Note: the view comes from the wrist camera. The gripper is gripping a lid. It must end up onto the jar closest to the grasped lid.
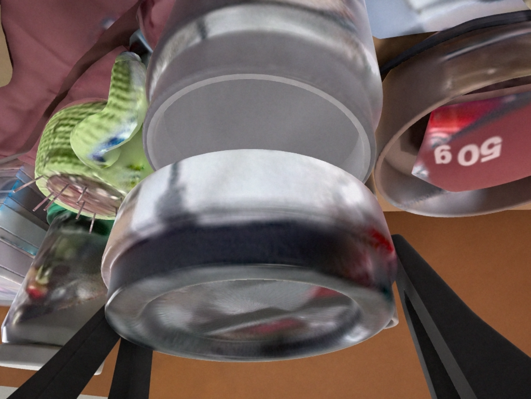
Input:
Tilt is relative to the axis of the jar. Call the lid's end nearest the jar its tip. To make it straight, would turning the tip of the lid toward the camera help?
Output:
Yes
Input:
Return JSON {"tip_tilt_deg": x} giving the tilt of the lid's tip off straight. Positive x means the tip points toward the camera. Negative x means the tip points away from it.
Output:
{"tip_tilt_deg": -7}
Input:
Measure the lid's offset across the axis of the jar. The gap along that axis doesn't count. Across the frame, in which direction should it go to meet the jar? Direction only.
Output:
left
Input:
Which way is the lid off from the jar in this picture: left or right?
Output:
right
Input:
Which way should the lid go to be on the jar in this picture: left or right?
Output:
left
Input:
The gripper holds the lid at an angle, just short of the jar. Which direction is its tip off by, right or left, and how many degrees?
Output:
Left, 5 degrees
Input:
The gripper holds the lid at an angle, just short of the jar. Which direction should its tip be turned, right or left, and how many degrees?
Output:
Right, 5 degrees
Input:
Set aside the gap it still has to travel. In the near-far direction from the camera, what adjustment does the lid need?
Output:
Move it nearer the camera.
